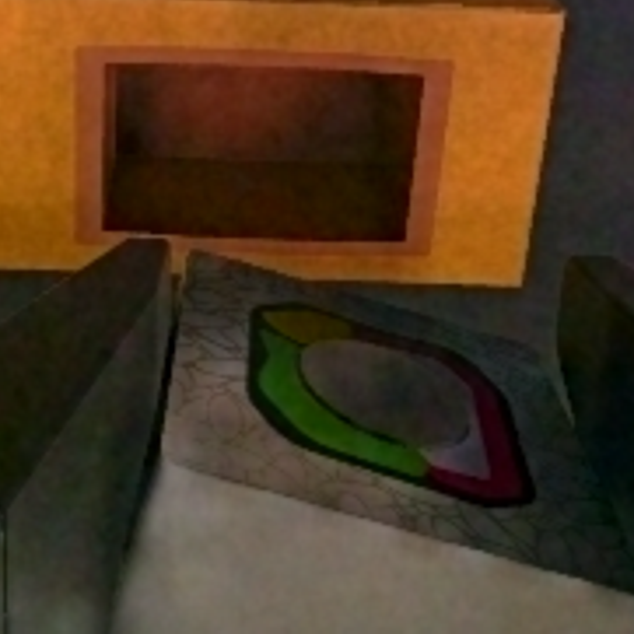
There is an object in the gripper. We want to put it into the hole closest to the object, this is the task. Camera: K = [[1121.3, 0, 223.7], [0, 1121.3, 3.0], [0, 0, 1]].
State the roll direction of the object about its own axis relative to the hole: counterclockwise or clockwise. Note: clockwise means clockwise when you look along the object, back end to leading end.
Clockwise
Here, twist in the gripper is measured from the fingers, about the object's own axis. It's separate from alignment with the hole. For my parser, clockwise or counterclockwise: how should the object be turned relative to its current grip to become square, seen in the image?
counterclockwise
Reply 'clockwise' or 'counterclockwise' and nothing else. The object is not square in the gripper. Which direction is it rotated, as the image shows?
clockwise
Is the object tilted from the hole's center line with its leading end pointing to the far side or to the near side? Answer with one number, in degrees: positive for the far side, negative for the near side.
9
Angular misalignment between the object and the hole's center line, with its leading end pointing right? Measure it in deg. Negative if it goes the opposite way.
1
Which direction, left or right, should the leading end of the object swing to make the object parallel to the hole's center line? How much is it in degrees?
1 deg left
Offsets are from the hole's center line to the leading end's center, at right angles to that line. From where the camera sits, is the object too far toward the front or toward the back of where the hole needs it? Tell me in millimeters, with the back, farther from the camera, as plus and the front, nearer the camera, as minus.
+10.5 mm
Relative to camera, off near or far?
Far
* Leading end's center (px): (332, 385)
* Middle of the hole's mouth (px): (259, 155)
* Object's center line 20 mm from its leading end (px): (346, 504)
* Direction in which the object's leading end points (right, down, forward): [0.03, -0.19, 0.98]
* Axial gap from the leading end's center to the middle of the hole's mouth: 33.6 mm
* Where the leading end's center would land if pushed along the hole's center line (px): (307, 220)
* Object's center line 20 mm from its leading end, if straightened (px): (354, 533)
